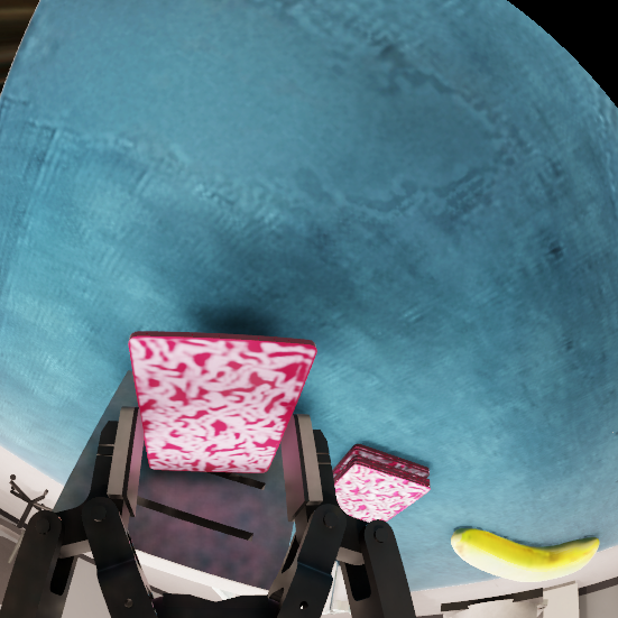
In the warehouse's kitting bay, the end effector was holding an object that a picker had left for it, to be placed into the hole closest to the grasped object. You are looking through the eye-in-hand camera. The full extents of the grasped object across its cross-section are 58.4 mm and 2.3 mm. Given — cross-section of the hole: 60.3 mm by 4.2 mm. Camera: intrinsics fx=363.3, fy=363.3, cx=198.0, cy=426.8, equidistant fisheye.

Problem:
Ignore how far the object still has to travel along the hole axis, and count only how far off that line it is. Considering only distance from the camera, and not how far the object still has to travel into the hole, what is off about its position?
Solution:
It is too close to the camera

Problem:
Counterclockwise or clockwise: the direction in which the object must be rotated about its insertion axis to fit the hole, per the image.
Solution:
clockwise

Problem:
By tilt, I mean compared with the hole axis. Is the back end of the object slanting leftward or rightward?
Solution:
It slants leftward.

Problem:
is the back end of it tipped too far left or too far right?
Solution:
left

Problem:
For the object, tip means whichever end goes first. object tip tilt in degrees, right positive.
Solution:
4

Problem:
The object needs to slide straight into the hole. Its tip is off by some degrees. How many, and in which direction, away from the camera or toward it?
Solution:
2 degrees, away from the camera.

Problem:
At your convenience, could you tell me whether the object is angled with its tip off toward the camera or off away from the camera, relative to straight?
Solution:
Away
